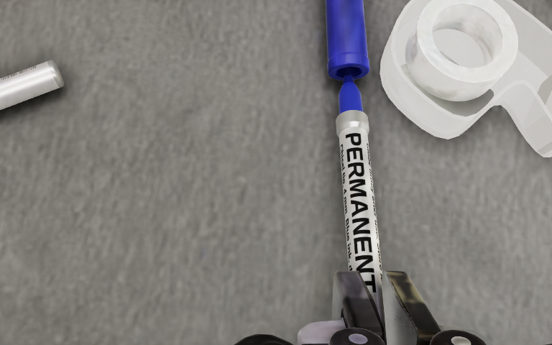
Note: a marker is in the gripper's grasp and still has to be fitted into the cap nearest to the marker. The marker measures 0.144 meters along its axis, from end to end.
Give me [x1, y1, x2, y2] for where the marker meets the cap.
[290, 20, 410, 140]
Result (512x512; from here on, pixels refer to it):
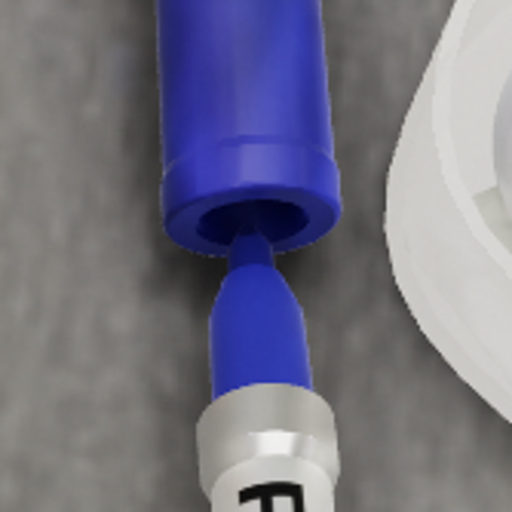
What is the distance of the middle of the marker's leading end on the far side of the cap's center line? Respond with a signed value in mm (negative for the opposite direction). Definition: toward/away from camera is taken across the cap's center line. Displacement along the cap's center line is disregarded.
-0.1
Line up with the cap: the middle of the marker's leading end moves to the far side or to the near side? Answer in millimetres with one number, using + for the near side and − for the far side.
-0.1
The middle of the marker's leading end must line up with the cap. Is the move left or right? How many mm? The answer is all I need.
right, 0.4 mm
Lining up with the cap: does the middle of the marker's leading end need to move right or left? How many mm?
right, 0.4 mm
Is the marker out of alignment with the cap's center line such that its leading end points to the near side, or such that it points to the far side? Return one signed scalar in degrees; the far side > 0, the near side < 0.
+20
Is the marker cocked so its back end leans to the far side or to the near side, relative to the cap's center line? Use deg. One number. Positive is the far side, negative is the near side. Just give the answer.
-20
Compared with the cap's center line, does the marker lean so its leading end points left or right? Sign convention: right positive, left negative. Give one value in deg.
-1
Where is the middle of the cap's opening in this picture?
(251, 223)
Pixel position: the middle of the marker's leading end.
(247, 228)
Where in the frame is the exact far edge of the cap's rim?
(253, 245)
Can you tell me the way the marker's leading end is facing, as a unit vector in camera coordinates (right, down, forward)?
[0.01, -0.83, 0.56]
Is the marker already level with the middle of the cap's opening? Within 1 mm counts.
yes
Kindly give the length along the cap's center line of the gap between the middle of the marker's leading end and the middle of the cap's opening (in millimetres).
0.4 mm
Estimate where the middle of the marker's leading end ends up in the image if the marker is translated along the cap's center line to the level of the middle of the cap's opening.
(247, 223)
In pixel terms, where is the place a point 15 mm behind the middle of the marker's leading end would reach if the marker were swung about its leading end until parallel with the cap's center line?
(257, 386)
